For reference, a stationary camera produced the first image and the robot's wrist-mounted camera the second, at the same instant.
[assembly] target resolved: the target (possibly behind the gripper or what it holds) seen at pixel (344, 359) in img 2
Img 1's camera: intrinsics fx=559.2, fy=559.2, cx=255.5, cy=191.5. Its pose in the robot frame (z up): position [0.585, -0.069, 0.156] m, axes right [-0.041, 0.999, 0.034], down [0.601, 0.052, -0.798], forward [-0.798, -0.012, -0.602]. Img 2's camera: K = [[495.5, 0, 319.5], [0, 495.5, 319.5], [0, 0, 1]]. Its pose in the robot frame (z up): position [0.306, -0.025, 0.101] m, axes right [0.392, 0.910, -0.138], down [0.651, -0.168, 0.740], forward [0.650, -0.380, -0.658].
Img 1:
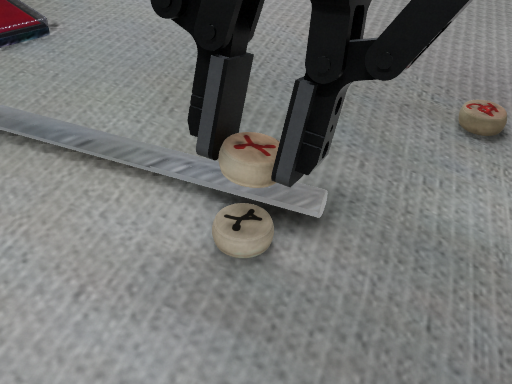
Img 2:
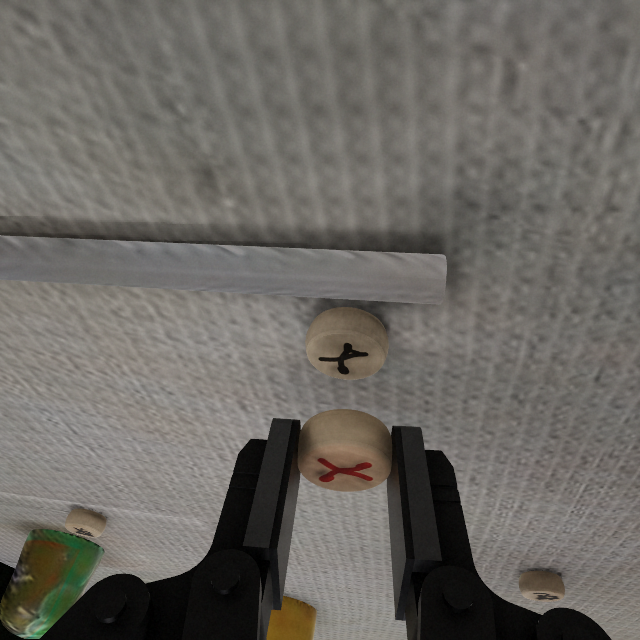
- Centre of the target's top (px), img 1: [243, 219]
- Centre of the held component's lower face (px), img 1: [251, 171]
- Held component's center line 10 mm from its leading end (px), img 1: [254, 148]
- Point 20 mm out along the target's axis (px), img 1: [244, 179]
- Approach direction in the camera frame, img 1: [-0.03, 0.80, 0.60]
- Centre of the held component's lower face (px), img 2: [345, 433]
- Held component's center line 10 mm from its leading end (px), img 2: [344, 466]
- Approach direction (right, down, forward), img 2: [0.14, -0.74, 0.66]
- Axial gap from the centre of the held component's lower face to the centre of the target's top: 24 mm
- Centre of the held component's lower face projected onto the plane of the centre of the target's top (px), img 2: [354, 360]
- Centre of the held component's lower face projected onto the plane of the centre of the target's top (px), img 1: [249, 221]

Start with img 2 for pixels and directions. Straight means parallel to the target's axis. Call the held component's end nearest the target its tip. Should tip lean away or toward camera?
toward

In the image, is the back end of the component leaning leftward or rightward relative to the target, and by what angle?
Rightward, 3°

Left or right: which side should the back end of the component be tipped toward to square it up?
Left

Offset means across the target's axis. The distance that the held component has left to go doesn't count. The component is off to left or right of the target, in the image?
Right
